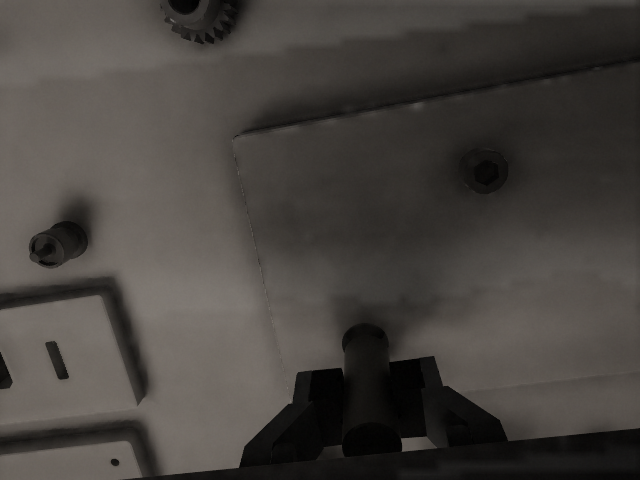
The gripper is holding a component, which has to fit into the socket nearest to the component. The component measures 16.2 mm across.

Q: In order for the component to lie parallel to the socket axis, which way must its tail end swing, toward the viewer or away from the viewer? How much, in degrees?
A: 0 degrees

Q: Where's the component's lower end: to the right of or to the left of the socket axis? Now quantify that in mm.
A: Right, 0.3 mm

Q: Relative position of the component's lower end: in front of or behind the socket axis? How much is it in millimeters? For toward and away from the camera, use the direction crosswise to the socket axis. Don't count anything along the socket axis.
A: Behind, 3.6 mm

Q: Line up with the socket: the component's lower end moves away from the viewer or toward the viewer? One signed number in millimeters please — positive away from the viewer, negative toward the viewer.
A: -3.6
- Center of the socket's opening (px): x=365, y=344
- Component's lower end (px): x=366, y=354
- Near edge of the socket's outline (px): x=364, y=323
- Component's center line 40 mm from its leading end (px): x=370, y=427
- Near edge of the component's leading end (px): x=365, y=334
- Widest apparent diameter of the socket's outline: 46 px
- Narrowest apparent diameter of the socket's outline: 41 px
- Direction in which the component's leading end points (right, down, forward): [0.06, -0.30, 0.95]
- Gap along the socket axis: 0.9 mm
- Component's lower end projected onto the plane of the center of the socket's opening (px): x=366, y=353
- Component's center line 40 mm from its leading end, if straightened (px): x=370, y=426
